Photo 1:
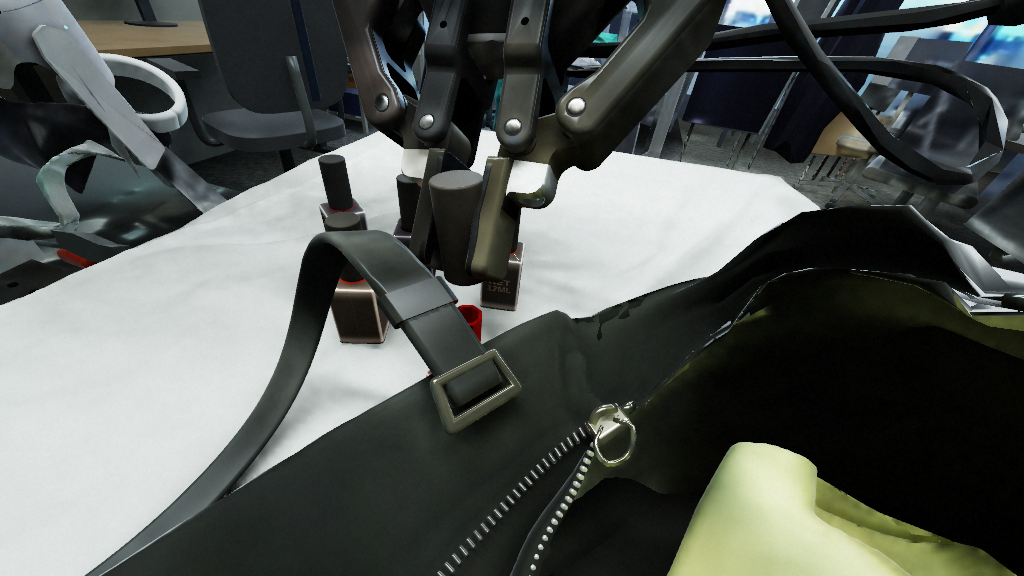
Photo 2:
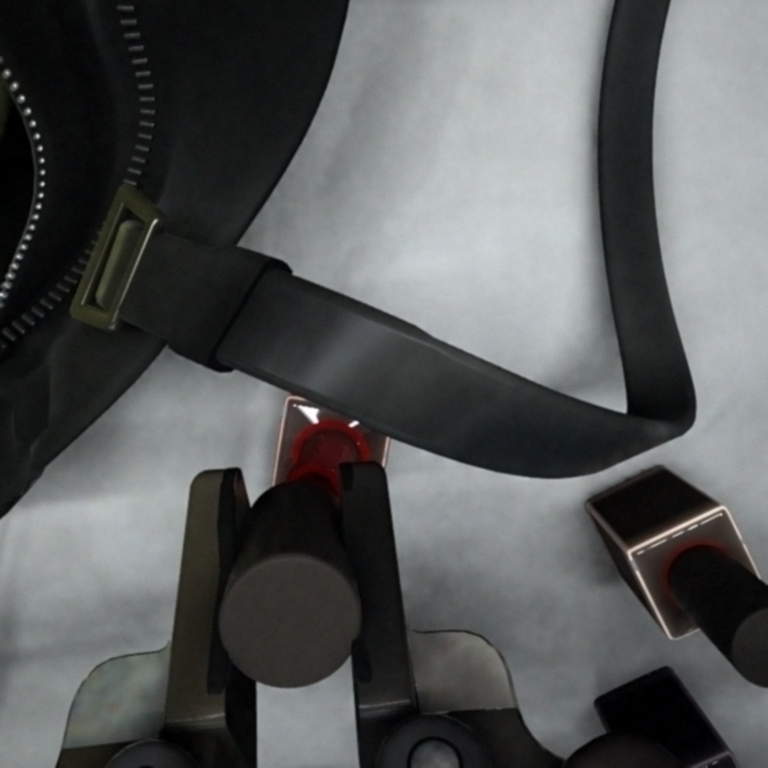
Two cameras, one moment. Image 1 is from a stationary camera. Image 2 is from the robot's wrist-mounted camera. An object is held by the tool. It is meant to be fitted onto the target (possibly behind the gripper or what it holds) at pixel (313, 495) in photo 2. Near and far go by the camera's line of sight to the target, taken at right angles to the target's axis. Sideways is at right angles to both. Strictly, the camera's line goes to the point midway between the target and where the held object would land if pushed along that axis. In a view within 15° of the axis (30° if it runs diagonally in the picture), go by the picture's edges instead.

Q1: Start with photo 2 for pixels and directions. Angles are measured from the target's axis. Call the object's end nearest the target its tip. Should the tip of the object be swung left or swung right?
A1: It should be swung right.
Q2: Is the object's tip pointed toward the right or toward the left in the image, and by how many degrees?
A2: Toward the left, 6.6°
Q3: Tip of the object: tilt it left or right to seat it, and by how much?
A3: Right by 6.6°
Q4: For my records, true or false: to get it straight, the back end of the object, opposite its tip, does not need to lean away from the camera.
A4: False
